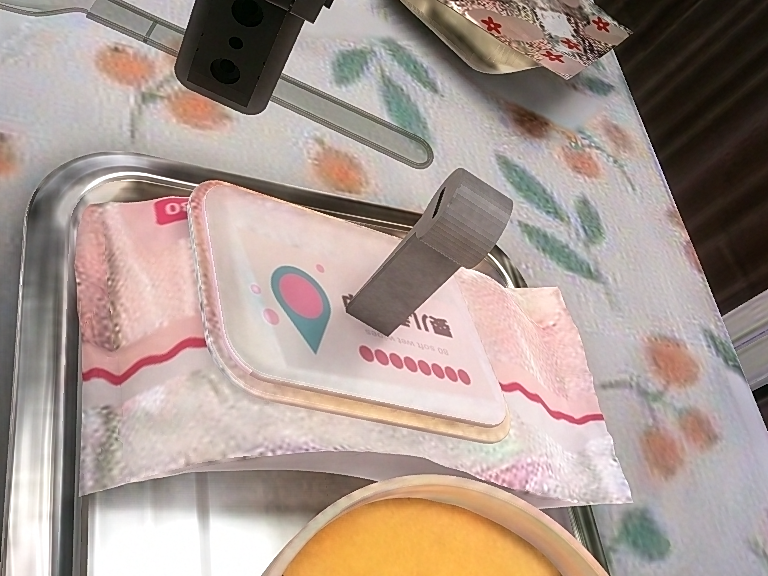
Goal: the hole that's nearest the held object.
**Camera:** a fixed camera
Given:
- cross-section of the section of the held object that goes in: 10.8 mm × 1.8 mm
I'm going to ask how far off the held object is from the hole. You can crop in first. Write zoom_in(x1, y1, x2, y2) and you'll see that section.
zoom_in(270, 40, 500, 270)
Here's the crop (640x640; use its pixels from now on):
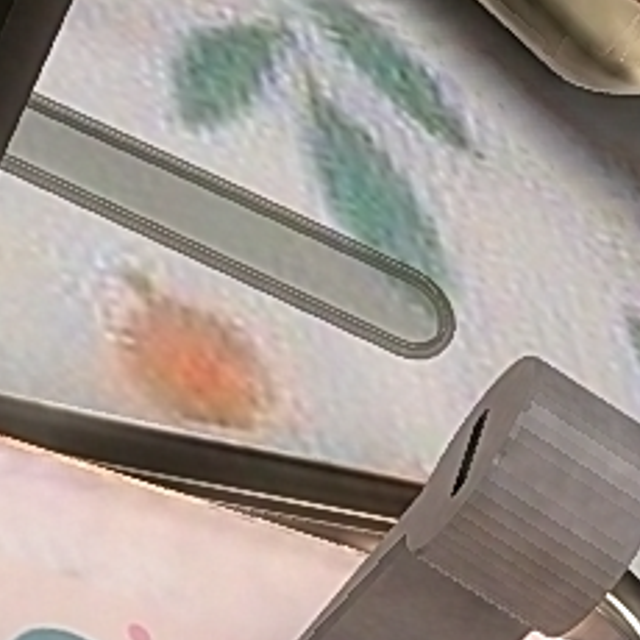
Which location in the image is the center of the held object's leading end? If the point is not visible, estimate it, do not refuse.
(453, 333)
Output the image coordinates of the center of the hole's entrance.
(469, 452)
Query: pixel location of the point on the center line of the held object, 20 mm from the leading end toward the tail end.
(249, 241)
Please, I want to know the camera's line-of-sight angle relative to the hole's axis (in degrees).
78 degrees
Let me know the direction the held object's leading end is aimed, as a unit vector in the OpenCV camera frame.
[0.90, 0.37, 0.21]
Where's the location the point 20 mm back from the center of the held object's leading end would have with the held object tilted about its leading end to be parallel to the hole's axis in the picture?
(264, 211)
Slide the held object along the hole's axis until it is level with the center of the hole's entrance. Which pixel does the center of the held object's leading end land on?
(510, 370)
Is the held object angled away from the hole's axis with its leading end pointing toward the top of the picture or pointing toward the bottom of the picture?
Up
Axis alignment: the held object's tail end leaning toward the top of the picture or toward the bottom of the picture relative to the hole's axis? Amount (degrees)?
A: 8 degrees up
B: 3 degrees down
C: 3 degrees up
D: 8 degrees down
D
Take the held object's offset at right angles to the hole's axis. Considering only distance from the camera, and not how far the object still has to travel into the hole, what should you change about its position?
Move it closer to the camera
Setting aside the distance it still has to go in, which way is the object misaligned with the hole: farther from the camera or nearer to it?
Farther
